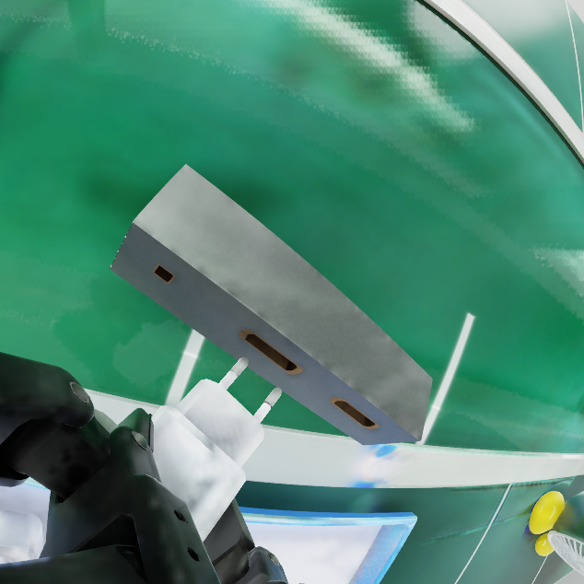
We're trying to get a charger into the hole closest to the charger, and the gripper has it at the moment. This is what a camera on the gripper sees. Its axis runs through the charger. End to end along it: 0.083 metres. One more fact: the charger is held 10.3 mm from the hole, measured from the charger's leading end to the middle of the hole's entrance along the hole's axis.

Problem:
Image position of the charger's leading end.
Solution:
(263,374)

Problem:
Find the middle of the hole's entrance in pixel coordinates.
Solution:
(271,352)

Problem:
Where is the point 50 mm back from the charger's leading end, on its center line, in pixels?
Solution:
(184,468)

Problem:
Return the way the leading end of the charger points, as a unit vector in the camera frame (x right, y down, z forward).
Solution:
[0.57, -0.62, 0.53]

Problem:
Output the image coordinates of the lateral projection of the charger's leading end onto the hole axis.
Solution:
(262,373)

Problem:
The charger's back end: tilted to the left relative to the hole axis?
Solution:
Yes

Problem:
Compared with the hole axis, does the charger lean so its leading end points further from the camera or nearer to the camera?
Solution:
Further

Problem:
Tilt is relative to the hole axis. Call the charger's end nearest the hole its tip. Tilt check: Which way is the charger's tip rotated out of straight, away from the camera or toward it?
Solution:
The tip is rotated 6° away from the camera.
